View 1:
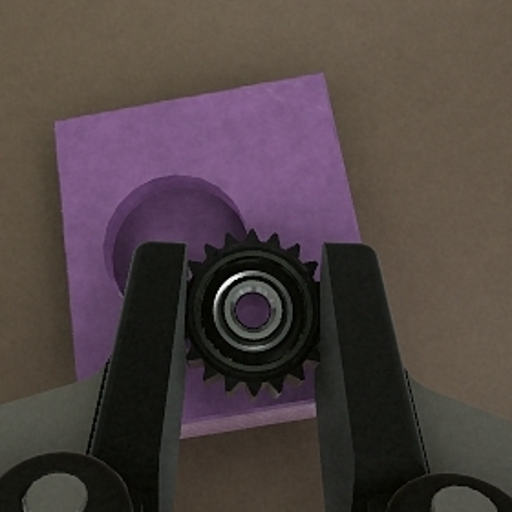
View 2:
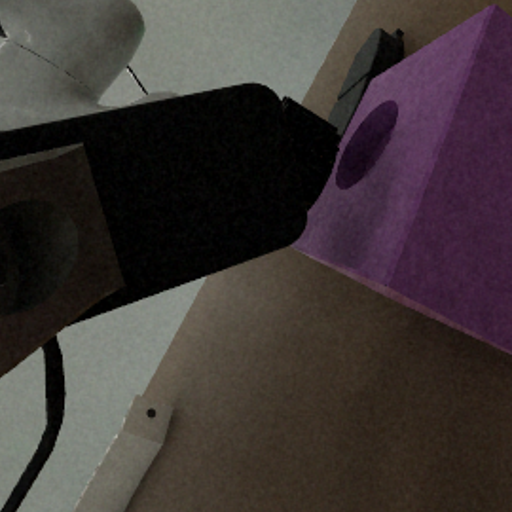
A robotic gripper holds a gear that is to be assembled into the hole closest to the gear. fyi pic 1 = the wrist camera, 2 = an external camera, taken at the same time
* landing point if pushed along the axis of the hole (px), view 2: [356, 206]
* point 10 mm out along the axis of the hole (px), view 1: [165, 228]
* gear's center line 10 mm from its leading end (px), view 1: [252, 310]
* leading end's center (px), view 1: [251, 322]
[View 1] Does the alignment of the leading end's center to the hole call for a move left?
yes
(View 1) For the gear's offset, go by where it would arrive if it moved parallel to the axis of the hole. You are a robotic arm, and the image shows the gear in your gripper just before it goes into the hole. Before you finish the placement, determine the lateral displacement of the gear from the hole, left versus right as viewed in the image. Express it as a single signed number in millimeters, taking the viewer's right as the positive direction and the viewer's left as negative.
+11.7 mm
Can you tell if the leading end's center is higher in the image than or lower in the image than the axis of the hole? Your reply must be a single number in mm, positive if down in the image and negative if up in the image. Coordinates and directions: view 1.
13.1
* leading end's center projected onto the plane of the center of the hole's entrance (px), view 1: [255, 333]
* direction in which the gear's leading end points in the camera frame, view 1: [0.04, 0.39, 0.92]
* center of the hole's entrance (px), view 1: [175, 245]
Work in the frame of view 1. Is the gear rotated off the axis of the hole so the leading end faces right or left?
left
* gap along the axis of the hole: 10.2 mm
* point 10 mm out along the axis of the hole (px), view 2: [326, 119]
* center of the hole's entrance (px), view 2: [365, 143]
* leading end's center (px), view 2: [308, 179]
